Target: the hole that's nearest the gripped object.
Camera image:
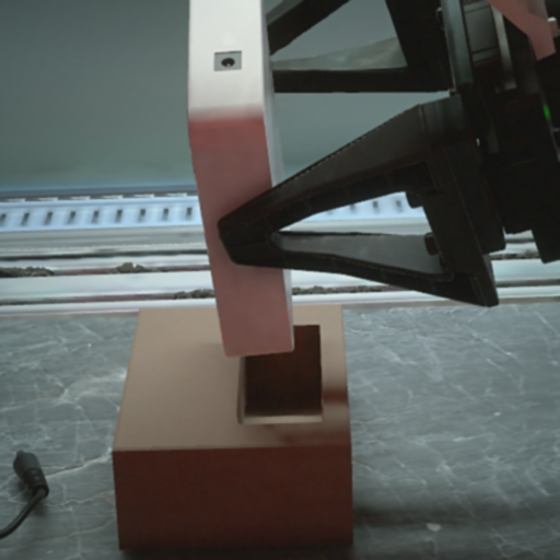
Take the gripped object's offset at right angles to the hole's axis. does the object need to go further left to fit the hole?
no

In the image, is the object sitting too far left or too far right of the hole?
Left

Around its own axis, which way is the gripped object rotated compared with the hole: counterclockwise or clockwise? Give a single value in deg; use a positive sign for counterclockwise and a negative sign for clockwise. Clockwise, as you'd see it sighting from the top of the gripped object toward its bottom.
0

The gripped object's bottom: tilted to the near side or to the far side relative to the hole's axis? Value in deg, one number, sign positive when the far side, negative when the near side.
23

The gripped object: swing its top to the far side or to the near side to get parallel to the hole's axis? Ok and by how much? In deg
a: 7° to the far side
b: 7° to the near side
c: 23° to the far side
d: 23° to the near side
c

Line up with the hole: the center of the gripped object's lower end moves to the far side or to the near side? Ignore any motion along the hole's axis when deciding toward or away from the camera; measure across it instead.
near side

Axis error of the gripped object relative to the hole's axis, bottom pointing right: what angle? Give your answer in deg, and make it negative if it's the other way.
4

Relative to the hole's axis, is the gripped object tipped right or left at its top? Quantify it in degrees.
4° left

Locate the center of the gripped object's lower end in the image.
(259, 289)

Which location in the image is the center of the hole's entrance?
(280, 371)

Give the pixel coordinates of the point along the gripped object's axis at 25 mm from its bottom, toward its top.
(251, 236)

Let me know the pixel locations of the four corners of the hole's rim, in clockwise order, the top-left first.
(241, 326), (319, 324), (323, 422), (235, 424)

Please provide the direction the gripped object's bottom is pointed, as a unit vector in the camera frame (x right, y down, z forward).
[0.09, 0.70, 0.71]

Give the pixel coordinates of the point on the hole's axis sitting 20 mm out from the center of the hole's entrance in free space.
(278, 316)

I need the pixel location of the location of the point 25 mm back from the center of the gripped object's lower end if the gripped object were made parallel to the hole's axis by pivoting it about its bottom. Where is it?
(256, 219)

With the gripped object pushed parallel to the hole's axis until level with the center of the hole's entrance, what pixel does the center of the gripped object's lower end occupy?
(261, 355)
